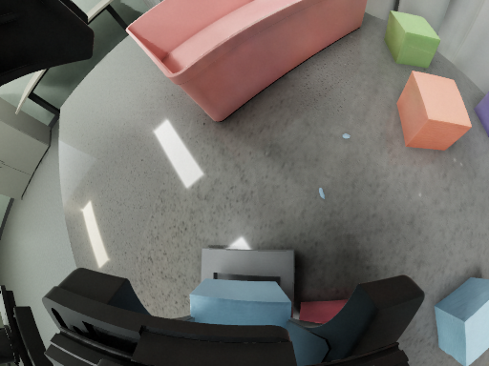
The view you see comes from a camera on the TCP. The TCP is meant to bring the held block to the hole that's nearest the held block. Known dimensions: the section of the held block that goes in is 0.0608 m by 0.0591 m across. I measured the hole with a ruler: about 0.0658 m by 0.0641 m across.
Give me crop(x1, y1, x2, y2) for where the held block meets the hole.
crop(180, 246, 300, 366)
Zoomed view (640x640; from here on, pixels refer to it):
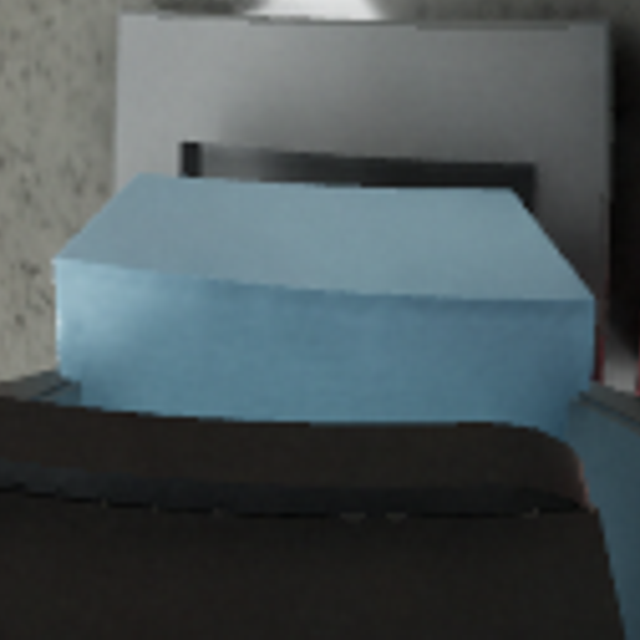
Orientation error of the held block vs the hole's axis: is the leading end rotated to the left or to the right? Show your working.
Leading end at (318, 352)
30 mm back along its center line: (316, 418)
If it were straight, that would be at (254, 411)
The difference has a component of 58.7 px to the right
At about 6.95 px/mm, that's 58.7 / 6.95 = 8.4 mm
Its back end leans asin(8.4 / 30) = 16° that way, so its leading end points to the left
Answer: Left
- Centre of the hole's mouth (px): (347, 323)
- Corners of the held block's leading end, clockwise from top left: (137, 172), (512, 186), (494, 505), (132, 492)
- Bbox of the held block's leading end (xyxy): [132, 172, 512, 505]
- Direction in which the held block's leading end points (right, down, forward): [-0.01, 0.27, 0.96]
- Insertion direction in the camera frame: [0.27, 0.28, 0.92]
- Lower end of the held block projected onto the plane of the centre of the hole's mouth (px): (350, 321)
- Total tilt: 16°
